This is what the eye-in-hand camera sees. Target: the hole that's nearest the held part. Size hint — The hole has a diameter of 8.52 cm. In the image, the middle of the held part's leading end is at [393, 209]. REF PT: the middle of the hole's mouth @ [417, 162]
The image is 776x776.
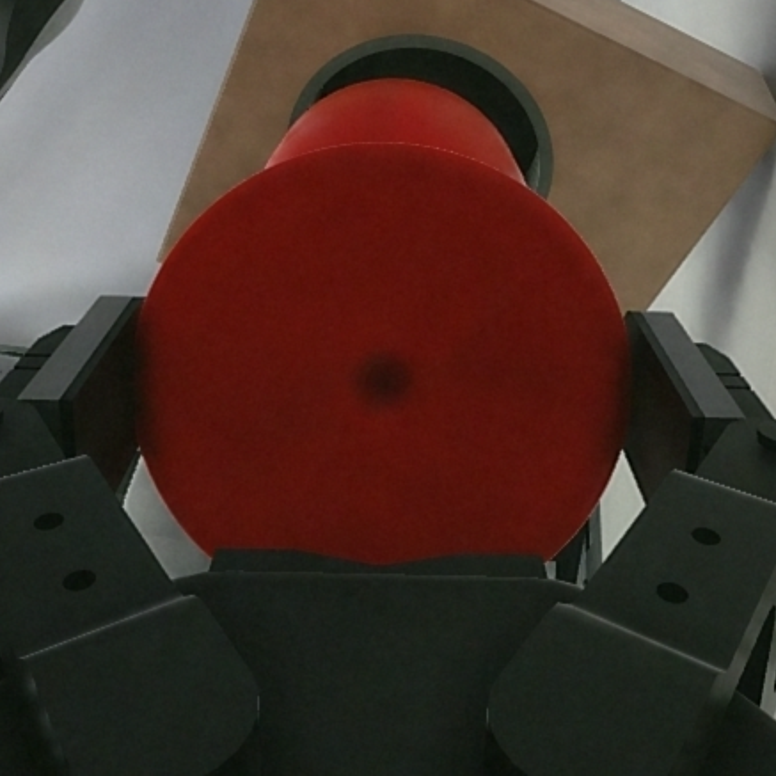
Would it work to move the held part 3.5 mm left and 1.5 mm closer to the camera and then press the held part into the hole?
Not yet. That move goes the wrong way. Swing the held part's rear end 2.4° left and 22.1° farther from the camera, pivoting on its leading end. Move the held part 3.5 mm right and 1.5 mm closer to the camera. Then slide it straight in.

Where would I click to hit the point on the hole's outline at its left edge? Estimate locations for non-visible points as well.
[301, 128]

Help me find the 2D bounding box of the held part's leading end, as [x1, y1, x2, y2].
[264, 79, 521, 333]

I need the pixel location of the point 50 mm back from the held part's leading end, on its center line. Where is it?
[391, 239]

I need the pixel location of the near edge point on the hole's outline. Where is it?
[450, 53]

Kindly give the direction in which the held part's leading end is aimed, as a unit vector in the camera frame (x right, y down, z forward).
[-0.02, -0.16, 0.99]

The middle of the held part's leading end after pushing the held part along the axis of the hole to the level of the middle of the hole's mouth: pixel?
[407, 163]
